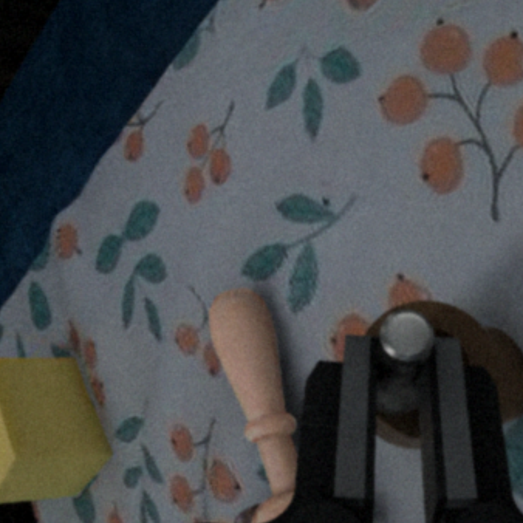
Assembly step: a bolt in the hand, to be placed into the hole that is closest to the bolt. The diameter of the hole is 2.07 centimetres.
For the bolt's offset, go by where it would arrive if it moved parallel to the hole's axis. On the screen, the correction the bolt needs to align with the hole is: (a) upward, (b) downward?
(a) upward
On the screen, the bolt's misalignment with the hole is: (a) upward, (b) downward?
(b) downward
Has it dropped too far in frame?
Yes
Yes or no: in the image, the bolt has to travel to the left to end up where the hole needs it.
No
